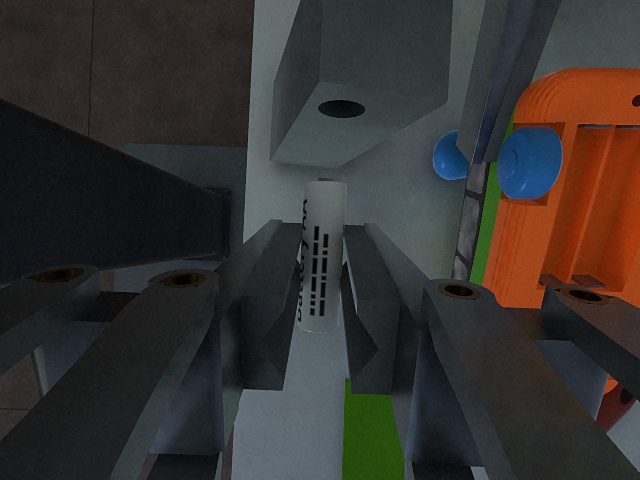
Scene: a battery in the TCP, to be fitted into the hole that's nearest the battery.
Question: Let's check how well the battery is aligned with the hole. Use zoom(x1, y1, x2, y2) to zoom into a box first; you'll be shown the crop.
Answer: zoom(150, 40, 490, 380)
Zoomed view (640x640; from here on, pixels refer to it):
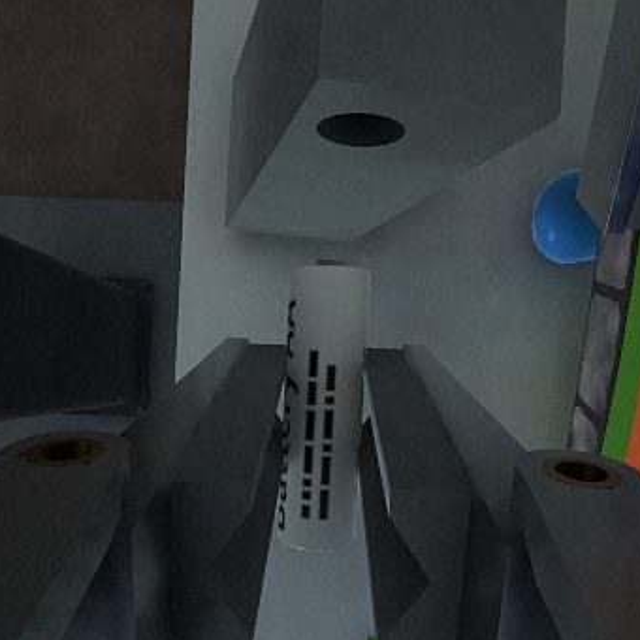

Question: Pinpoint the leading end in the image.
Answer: (331, 260)

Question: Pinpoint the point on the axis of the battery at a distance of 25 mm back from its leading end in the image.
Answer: (323, 402)

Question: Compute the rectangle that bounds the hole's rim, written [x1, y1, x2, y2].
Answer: [316, 112, 405, 146]

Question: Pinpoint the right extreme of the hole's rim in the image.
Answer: (405, 133)

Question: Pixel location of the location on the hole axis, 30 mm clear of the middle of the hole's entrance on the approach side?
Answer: (350, 307)

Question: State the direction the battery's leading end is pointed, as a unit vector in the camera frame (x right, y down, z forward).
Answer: [0.05, -0.99, -0.10]

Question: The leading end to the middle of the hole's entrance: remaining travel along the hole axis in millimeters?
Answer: 21.7 mm

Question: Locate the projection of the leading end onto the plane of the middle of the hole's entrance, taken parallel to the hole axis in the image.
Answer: (337, 136)

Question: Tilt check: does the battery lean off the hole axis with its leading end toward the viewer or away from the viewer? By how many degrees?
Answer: 5.7° toward

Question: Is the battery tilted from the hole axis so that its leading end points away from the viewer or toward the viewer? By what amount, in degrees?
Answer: 5.7° toward

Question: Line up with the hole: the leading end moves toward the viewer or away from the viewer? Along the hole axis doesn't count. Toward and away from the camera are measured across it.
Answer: toward

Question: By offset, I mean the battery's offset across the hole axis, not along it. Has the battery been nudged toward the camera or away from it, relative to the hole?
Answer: Away from it

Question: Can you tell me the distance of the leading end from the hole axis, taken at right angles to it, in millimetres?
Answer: 4.9
